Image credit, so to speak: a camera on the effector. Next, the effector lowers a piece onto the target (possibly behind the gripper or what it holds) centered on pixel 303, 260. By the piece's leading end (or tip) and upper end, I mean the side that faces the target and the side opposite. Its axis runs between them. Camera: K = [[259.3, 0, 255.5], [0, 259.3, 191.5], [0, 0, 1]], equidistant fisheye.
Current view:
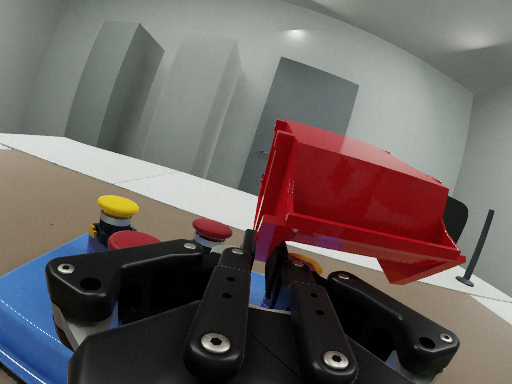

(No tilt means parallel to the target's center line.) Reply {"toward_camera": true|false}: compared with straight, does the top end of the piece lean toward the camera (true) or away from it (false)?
{"toward_camera": true}
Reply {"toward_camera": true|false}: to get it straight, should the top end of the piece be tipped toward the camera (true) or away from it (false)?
{"toward_camera": false}
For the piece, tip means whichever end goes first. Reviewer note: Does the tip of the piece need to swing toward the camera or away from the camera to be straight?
The tip needs to swing 14° toward the camera.
